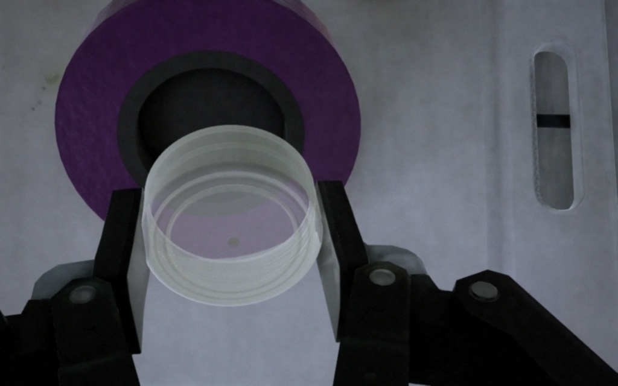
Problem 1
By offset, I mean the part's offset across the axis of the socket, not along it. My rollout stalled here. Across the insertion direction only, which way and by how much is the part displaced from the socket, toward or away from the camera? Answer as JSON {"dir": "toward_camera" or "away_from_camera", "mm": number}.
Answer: {"dir": "toward_camera", "mm": 4.8}
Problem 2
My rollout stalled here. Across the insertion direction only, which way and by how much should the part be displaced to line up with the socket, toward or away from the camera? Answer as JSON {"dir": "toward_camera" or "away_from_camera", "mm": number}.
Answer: {"dir": "away_from_camera", "mm": 4.8}
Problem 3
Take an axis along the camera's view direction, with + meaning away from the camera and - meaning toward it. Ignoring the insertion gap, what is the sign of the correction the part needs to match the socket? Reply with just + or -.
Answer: +
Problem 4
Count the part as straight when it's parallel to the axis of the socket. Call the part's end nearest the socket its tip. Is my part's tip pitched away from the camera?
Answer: No.
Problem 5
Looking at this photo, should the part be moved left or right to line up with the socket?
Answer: It should be moved left.
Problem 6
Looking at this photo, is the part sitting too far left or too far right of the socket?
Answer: It's sitting too far right.
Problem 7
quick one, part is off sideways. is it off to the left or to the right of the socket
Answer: to the right
